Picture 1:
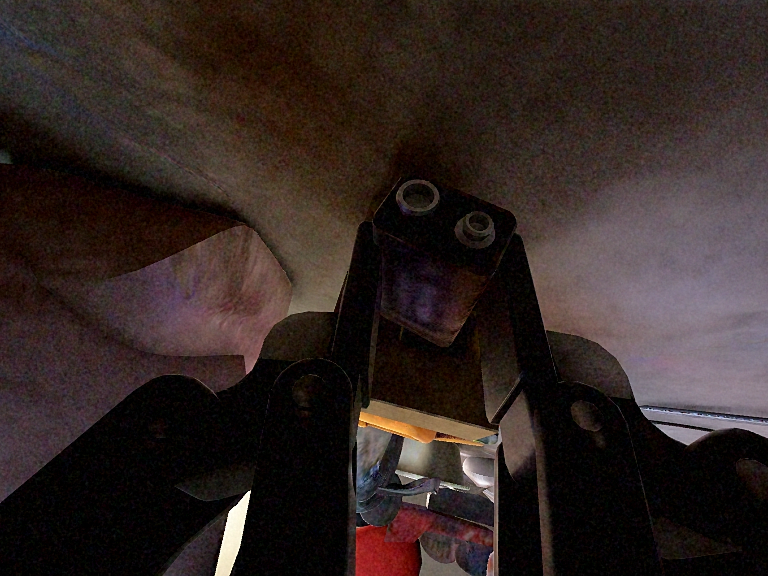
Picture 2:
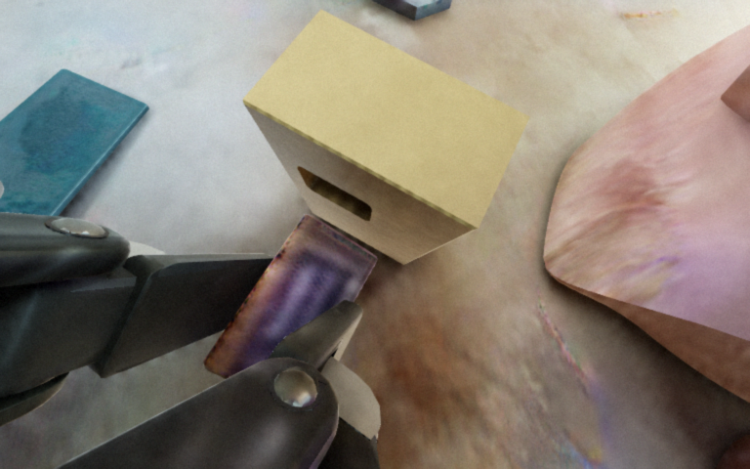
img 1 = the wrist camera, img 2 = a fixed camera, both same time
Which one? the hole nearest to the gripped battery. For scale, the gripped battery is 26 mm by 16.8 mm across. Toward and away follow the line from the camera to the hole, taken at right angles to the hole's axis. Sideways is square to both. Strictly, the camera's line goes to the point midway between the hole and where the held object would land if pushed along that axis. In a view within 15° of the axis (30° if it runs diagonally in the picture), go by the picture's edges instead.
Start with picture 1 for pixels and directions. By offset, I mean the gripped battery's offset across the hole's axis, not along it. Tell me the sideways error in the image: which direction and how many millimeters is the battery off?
Left, 8.6 mm
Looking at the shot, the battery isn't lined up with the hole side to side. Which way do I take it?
Right
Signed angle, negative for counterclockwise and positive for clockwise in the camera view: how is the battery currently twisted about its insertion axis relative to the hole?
15°
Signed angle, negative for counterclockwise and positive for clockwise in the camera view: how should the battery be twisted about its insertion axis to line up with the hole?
-15°
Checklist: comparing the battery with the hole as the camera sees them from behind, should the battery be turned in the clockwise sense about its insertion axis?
No
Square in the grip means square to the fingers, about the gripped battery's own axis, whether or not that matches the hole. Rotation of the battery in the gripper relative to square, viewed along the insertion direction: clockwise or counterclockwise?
Clockwise
